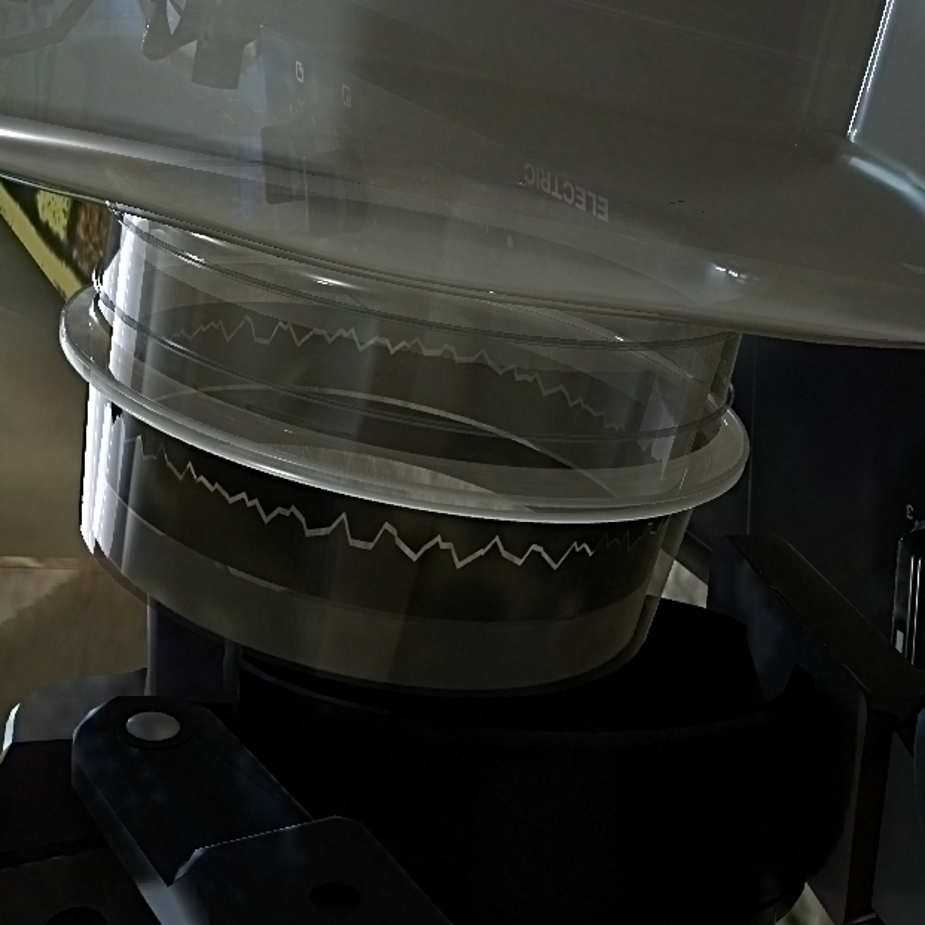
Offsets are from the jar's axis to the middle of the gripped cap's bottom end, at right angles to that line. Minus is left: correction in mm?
-14 mm
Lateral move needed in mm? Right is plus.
-14 mm
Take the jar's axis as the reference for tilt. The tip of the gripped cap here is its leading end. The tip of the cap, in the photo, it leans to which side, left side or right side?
left
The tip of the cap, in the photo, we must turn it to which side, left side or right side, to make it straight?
right
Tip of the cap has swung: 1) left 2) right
1
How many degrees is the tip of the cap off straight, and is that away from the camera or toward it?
11°, away from the camera
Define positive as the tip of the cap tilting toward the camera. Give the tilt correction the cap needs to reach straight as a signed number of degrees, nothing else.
11
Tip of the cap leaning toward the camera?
No
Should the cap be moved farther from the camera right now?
No
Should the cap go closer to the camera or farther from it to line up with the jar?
Closer
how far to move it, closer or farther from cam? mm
closer, 13 mm
